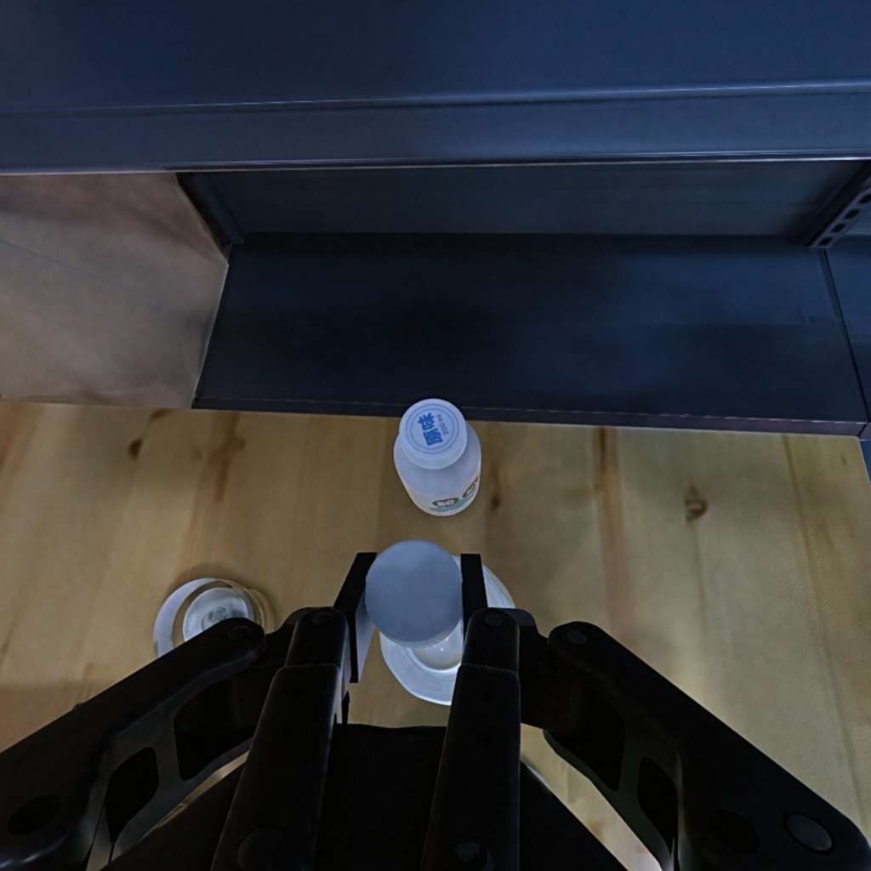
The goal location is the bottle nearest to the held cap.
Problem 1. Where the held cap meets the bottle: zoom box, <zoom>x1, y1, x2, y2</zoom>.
<zoom>290, 520, 500, 730</zoom>
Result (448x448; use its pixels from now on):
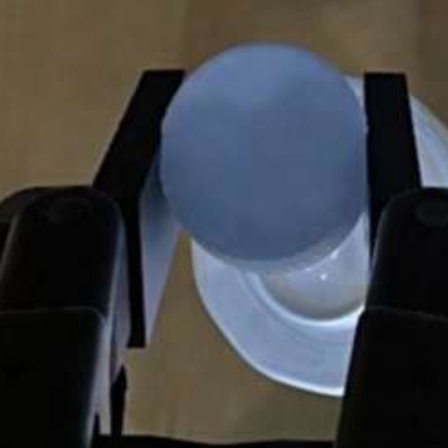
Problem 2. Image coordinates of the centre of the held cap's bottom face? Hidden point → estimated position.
(272, 165)
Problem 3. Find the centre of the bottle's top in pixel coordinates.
(318, 241)
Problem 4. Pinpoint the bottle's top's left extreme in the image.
(242, 240)
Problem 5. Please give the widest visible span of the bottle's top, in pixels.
166 px
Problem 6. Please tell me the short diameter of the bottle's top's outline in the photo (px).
152 px
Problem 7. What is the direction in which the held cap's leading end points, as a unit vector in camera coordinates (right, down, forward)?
[0.06, 0.49, 0.87]
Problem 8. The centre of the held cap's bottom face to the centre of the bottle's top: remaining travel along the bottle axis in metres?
Unclear when looking along the axis: probably 0.0130 to 0.0320 m. A look from the side would settle it.
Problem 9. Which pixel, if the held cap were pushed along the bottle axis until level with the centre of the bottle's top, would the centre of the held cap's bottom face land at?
(283, 167)
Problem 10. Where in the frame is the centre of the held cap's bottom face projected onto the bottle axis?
(311, 247)
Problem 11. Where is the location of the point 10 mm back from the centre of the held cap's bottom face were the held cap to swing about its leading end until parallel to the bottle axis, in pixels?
(264, 163)
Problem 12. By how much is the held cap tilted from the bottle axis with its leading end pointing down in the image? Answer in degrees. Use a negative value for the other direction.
9
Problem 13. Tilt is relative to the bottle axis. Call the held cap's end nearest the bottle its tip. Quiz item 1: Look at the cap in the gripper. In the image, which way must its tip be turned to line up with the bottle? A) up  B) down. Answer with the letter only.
A
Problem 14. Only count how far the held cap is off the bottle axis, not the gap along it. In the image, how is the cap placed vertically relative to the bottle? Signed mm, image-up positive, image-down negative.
+11.3 mm
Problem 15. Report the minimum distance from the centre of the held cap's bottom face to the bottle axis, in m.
0.0127 m
